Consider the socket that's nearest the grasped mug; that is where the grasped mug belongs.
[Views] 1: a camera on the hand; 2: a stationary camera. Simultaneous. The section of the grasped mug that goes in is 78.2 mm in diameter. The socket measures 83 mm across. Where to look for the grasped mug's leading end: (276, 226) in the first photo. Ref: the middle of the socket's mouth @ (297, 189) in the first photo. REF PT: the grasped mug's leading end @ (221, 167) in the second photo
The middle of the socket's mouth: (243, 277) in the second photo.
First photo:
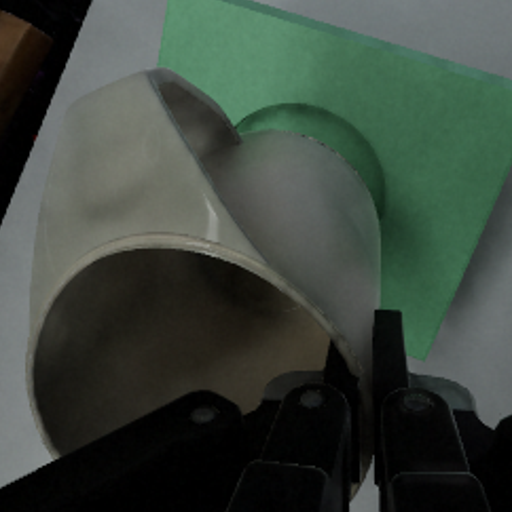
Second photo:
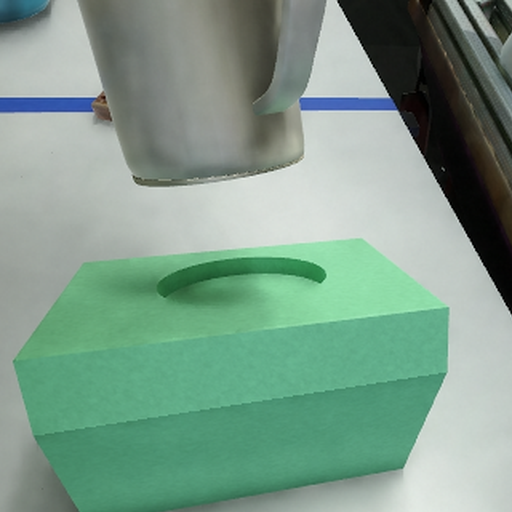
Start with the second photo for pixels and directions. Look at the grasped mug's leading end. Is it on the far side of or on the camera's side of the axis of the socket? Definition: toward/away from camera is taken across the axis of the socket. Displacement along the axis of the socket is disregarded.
camera's side
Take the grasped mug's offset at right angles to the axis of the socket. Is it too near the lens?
Yes
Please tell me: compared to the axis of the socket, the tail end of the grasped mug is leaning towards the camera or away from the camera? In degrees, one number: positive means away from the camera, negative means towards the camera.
-2
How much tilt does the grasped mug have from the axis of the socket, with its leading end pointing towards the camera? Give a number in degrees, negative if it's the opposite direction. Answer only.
-2
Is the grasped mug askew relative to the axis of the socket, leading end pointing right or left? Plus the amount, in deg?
6° right
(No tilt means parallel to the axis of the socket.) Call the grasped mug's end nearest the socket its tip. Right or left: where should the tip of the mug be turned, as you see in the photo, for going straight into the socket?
left
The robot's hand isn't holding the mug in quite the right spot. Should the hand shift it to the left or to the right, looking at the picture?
It should shift it to the right.
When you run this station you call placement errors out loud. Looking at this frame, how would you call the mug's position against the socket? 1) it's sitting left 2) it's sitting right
1
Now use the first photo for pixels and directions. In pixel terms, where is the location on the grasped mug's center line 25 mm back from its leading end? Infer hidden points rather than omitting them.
(262, 254)
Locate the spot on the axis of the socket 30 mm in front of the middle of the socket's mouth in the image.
(278, 213)
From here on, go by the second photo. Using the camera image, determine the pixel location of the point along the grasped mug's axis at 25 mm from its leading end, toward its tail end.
(209, 109)
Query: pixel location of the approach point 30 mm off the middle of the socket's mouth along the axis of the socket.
(237, 218)
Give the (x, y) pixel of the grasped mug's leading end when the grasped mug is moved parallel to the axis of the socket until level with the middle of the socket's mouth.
(234, 282)
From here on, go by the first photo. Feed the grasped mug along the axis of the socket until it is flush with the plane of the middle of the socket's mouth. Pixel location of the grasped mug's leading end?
(310, 180)
